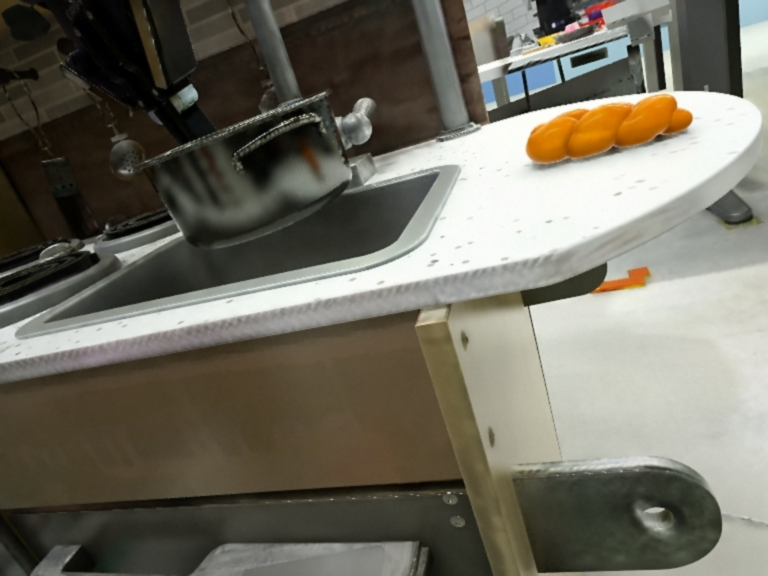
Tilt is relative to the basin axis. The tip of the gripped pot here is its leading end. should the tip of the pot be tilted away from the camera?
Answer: no

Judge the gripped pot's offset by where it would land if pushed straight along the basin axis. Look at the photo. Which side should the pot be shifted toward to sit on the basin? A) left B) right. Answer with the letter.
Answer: A

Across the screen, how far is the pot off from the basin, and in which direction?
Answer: 17.6 mm to the right

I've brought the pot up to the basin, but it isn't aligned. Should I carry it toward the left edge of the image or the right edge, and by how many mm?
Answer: The left edge, 17.6 mm

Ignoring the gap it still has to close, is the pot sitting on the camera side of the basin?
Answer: No

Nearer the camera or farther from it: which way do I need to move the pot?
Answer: Nearer the camera.

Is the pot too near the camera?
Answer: No

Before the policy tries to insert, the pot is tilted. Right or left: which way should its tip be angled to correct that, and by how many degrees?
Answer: Left, 3 degrees

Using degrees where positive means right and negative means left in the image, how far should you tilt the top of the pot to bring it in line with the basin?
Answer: 3°

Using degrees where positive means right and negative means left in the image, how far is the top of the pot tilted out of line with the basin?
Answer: -3°
